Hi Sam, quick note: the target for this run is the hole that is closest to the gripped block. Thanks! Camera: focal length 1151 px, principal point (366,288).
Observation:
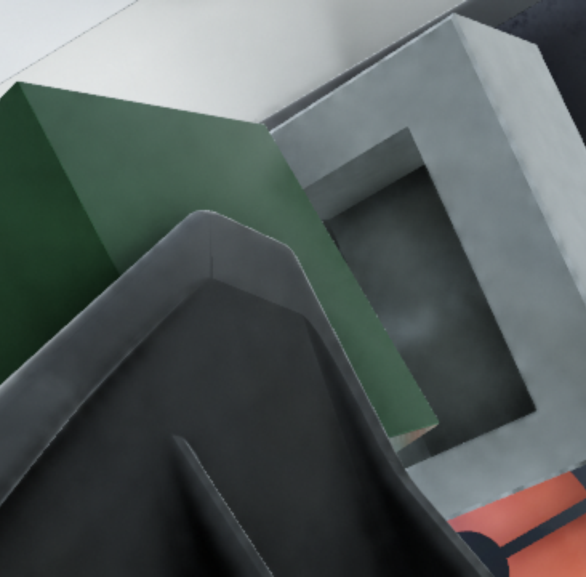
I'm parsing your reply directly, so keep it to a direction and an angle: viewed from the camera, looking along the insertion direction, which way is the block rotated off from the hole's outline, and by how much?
counterclockwise 9°

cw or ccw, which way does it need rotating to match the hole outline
cw

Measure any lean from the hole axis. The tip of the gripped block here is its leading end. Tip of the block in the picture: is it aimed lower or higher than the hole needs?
lower

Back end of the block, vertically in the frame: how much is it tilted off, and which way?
2°, up
